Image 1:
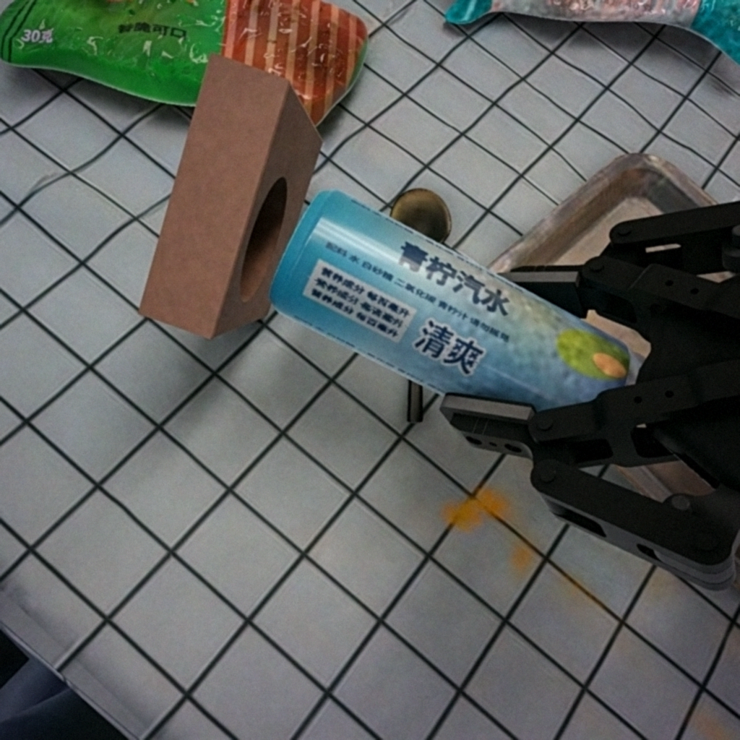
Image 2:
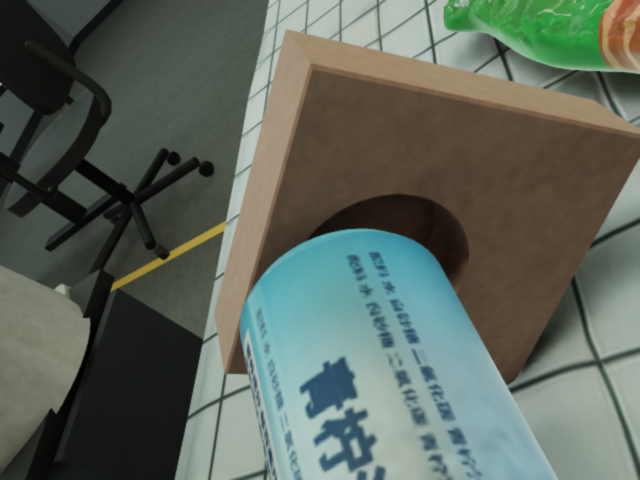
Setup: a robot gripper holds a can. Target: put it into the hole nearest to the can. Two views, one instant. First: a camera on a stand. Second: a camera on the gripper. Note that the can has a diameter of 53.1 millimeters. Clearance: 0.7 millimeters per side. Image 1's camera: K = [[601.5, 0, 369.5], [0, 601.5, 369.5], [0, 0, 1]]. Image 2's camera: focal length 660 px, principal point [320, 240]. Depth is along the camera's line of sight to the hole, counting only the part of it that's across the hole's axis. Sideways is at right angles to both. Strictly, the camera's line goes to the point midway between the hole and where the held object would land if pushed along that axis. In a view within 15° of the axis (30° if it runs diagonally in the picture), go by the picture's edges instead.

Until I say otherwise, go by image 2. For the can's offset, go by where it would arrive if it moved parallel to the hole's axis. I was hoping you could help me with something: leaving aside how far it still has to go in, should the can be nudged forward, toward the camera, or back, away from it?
back
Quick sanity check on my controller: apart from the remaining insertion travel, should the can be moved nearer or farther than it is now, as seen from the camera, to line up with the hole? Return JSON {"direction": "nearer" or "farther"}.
{"direction": "farther"}
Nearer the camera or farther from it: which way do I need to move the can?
Farther from it.
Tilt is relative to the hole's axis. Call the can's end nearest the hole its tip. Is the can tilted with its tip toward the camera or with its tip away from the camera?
It's tilted 8° with its tip toward the camera.
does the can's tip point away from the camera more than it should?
no
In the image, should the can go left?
No
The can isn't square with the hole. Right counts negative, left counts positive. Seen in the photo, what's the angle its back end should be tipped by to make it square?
-3°
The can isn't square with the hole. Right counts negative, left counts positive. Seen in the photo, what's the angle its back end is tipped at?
3°
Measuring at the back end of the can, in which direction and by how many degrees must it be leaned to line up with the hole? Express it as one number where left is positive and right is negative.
-3°
